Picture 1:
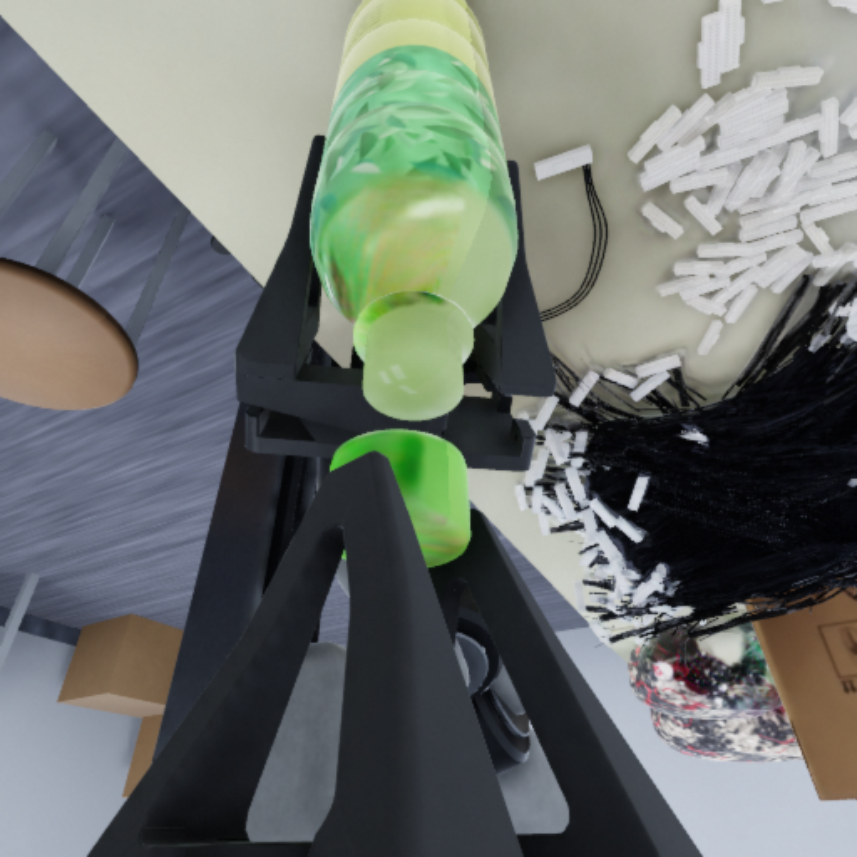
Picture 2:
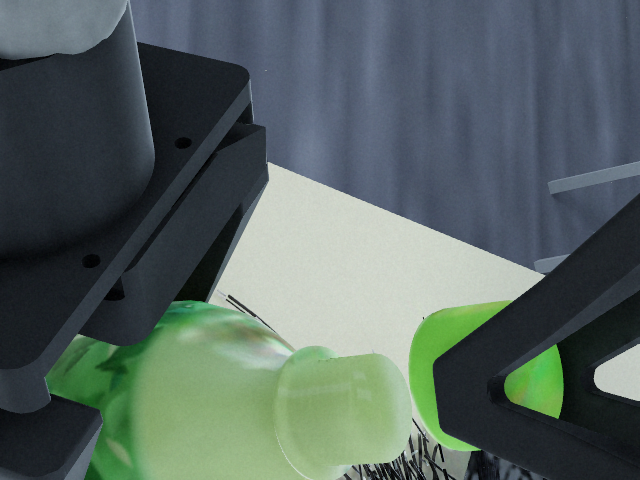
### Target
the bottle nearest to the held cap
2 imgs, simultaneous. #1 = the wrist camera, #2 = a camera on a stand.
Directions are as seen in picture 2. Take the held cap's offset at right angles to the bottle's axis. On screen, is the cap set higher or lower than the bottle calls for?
higher
